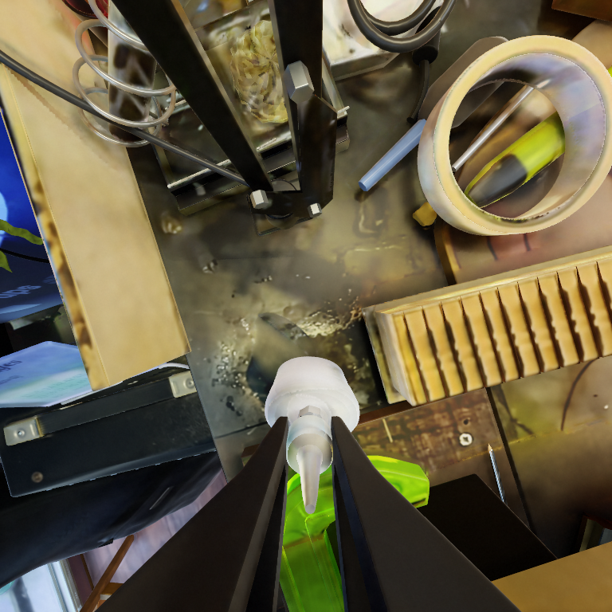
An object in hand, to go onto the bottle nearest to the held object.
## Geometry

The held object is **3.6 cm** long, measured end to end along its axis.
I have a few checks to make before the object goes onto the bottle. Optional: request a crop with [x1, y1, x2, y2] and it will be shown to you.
[230, 370, 390, 530]
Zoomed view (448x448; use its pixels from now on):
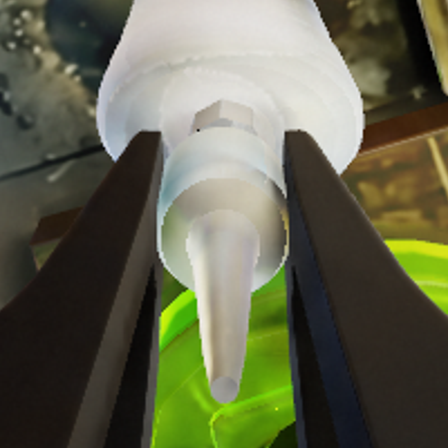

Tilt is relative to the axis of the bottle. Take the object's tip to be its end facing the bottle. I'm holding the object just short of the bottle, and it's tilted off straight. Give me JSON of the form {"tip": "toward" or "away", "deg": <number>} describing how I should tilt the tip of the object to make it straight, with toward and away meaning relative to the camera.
{"tip": "away", "deg": 2}

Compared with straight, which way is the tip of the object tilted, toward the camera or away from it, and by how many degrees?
Toward the camera, 2°

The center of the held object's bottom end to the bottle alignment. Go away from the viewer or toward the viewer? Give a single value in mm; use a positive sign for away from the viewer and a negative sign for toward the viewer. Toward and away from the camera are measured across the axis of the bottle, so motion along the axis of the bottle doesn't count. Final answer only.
2.7
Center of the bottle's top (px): [226, 159]
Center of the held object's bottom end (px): [223, 189]
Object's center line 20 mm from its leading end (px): [223, 282]
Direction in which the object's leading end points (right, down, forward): [0.01, -0.05, 1.00]
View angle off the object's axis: 27 degrees
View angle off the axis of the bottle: 23 degrees
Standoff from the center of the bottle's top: 15.5 mm
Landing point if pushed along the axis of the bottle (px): [223, 140]
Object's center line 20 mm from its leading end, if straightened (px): [222, 276]
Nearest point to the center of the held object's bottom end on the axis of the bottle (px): [226, 210]
